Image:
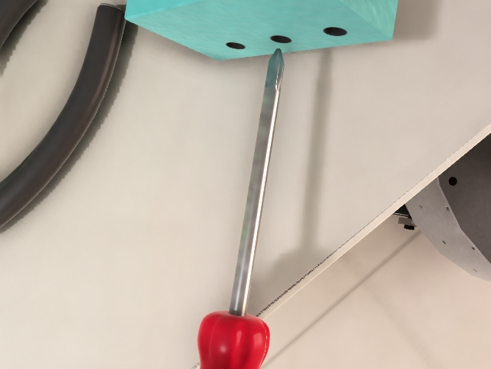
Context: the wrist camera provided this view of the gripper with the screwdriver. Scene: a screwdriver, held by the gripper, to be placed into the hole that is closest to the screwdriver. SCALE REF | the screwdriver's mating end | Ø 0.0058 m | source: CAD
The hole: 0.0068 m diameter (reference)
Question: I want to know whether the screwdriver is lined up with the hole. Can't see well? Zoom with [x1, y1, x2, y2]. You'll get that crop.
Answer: [210, 30, 350, 170]
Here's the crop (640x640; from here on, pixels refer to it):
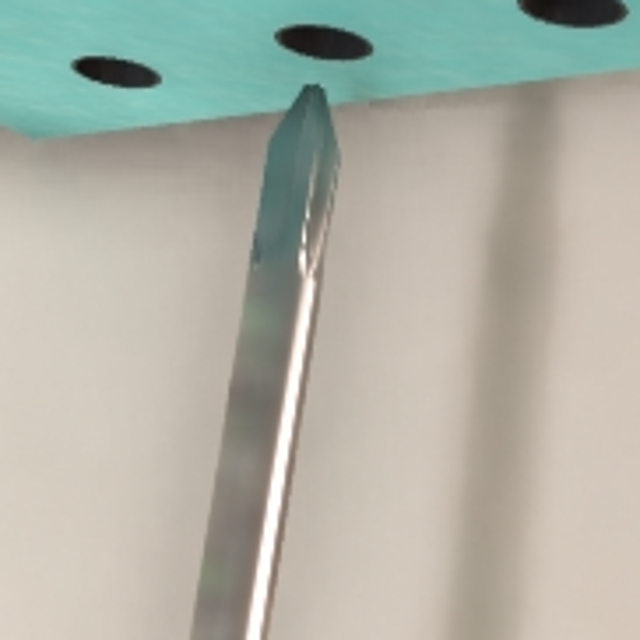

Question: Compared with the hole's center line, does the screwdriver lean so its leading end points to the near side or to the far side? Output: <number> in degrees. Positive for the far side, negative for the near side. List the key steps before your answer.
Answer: If it were straight, the screwdriver would be seen about 72° from end-on
It's seen about 67° from end-on
Its tail end leans 72 - 67 = 5° to the near side, so its leading end points to the far side
Answer: 5

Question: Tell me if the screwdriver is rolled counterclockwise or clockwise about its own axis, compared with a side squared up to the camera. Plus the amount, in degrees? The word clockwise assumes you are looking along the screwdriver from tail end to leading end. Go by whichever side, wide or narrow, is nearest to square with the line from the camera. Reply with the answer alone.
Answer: Counterclockwise, 30°
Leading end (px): (314, 86)
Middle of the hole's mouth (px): (323, 43)
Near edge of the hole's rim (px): (326, 27)
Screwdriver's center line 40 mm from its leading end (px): (234, 594)
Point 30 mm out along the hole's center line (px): (263, 432)
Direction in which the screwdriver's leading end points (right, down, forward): [0.16, -0.98, 0.12]
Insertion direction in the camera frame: [0.15, -0.99, 0.03]
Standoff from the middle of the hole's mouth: 2.8 mm
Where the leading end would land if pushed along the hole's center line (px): (320, 51)
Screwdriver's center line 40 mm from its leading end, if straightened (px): (234, 601)
